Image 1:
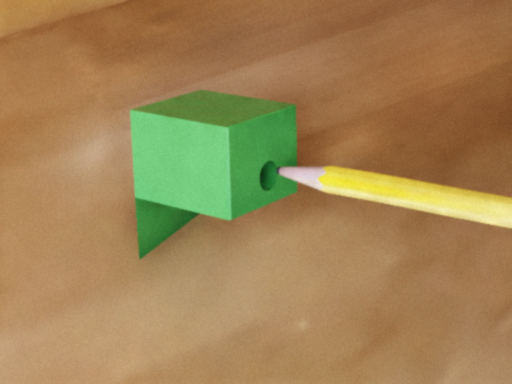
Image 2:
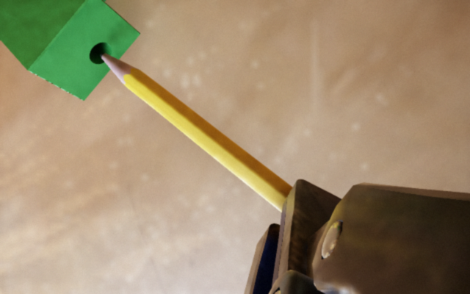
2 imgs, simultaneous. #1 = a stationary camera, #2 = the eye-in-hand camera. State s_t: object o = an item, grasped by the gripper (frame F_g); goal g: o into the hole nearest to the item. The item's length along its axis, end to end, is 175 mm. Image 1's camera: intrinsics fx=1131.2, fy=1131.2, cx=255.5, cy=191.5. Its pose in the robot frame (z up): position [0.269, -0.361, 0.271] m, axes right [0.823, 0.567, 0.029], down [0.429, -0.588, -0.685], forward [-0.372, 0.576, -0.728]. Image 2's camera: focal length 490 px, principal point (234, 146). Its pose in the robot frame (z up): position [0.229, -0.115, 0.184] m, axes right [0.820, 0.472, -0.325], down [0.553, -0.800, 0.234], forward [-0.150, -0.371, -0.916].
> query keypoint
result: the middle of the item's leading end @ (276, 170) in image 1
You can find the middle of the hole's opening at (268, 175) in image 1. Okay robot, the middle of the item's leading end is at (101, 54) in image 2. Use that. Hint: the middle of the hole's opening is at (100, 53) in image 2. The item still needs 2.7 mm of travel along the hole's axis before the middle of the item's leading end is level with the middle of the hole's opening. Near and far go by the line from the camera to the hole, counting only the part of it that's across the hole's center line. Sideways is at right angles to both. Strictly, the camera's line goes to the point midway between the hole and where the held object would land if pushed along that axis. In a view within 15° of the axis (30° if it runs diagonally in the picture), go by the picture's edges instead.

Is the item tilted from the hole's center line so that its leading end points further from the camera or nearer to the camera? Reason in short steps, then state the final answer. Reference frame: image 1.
If it were straight, the item would be seen about 54° from end-on
It's seen about 58° from end-on
Its tail end leans 58 - 54 = 4° further from the camera, so its leading end points nearer to the camera
So: nearer

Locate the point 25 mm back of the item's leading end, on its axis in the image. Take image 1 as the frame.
(354, 185)

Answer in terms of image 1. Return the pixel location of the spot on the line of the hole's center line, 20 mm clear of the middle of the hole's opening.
(326, 187)

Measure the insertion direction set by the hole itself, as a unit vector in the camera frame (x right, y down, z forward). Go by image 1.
[-0.78, -0.17, 0.59]

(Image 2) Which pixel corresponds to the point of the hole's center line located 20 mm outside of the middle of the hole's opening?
(135, 85)

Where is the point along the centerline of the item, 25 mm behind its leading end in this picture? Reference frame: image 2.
(150, 92)

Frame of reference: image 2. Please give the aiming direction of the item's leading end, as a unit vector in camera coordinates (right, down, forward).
[-0.71, -0.55, 0.44]

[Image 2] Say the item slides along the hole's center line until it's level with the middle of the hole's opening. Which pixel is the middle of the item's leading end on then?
(97, 50)

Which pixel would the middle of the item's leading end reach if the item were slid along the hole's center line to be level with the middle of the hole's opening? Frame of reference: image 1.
(269, 168)
